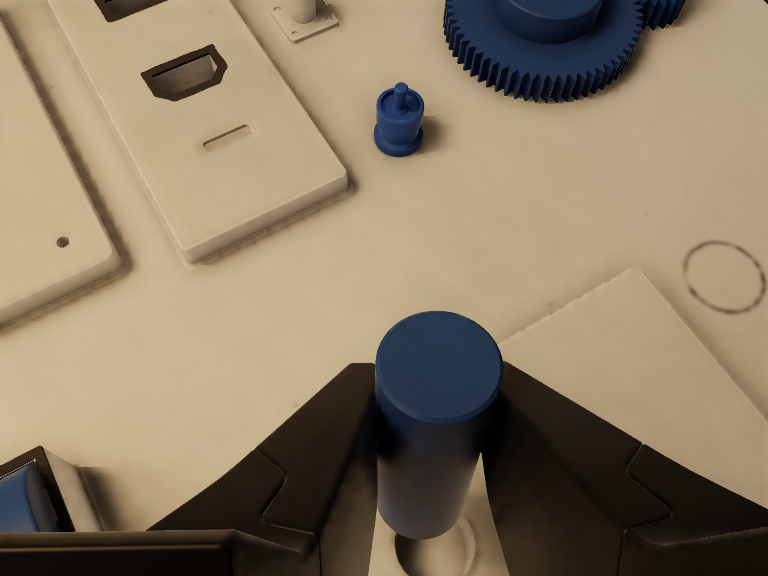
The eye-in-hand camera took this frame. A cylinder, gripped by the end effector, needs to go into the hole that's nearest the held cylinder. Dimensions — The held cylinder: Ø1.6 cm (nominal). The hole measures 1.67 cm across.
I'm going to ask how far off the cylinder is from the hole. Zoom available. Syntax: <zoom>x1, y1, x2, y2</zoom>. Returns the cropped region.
<zoom>290, 276, 590, 576</zoom>
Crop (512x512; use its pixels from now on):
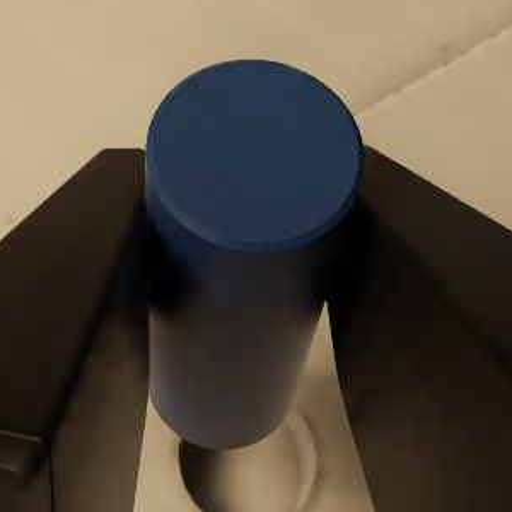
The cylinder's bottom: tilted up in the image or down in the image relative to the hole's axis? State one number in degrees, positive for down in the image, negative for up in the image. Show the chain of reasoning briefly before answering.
Bottom at [221, 373]
30 mm back along its center line: [239, 256]
If it were straight, that would be at [244, 308]
The difference has a component of 53.6 px up in the image
At about 11.71 px/mm, that's 53.6 / 11.71 = 4.6 mm
Its upper end leans asin(4.6 / 30) = 9° that way, so its bottom points down in the image
Final answer: 9
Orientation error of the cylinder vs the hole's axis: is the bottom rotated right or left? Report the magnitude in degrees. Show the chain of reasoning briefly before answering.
Bottom at [221, 373]
30 mm back along its center line: [239, 256]
If it were straight, that would be at [244, 308]
The difference has a component of 3.6 px left
At about 11.79 px/mm, that's 3.6 / 11.79 = 0.3 mm
Its upper end leans asin(0.3 / 30) = 1° that way, so its bottom points right
Final answer: 1° right
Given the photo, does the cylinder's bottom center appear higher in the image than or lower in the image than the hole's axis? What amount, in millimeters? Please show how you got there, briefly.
Bottom at [221, 373], hole at [247, 457]
Gap along the axis ≈ 28.1 mm
Pushed straight in, it lands at [206, 414]
Its miss has a component of 42.5 px up in the image
Scale that way ≈ 8.36 px/mm
Offset = 42.5 / 8.36 = 5.1 mm
Final answer: 5.1 mm higher
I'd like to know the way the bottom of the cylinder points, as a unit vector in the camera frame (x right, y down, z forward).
[-0.01, 0.57, 0.82]
